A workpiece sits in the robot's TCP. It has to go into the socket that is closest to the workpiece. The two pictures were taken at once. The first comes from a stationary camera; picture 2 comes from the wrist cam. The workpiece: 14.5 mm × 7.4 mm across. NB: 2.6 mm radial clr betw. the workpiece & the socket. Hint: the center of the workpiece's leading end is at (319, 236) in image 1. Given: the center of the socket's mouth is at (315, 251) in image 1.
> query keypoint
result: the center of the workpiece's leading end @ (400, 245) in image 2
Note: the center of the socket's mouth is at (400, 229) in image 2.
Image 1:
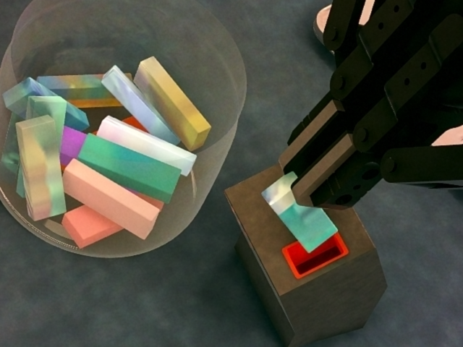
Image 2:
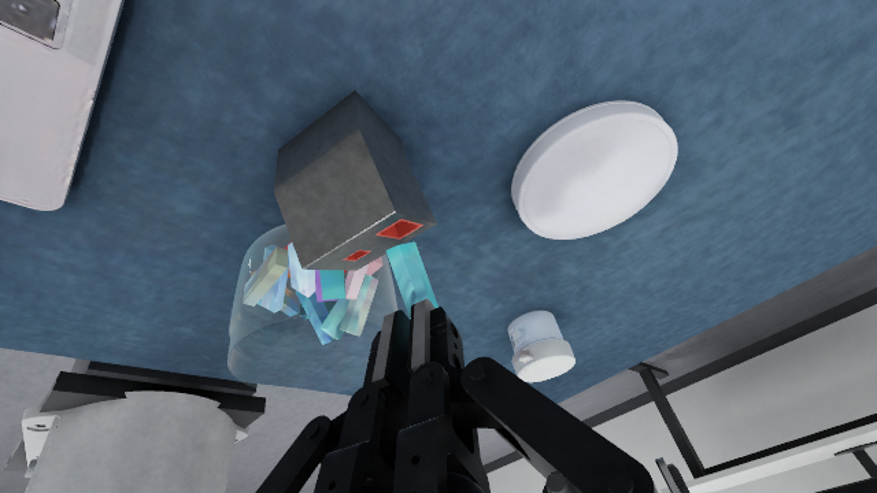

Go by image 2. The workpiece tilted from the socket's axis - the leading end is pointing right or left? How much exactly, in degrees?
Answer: 4 degrees right

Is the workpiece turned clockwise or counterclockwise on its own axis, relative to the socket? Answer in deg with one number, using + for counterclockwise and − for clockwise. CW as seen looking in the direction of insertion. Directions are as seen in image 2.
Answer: 8

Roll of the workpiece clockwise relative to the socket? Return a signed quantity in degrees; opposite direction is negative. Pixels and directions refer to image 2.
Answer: -8

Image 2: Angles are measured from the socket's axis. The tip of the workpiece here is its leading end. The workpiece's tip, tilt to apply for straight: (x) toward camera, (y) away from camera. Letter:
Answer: y

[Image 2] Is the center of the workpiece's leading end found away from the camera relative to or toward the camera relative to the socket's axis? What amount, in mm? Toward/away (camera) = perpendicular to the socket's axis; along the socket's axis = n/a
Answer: 2.8 mm toward

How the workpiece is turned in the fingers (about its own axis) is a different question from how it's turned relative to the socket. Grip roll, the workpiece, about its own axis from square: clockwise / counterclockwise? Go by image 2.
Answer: counterclockwise
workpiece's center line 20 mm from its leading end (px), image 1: (301, 213)
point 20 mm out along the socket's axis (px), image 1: (307, 230)
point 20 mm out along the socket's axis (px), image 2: (417, 268)
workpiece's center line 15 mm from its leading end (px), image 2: (411, 277)
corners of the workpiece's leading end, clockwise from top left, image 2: (385, 250), (398, 244), (415, 241), (402, 246)
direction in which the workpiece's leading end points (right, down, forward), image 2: [-0.34, -0.94, 0.05]
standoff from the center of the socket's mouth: 7.8 mm
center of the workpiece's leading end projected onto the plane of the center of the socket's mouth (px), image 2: (394, 230)
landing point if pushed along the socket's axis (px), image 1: (321, 243)

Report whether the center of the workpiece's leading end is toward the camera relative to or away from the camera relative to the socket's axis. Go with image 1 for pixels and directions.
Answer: away

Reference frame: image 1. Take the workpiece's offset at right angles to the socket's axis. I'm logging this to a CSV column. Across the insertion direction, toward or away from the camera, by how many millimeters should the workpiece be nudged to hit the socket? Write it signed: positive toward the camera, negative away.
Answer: 1.9
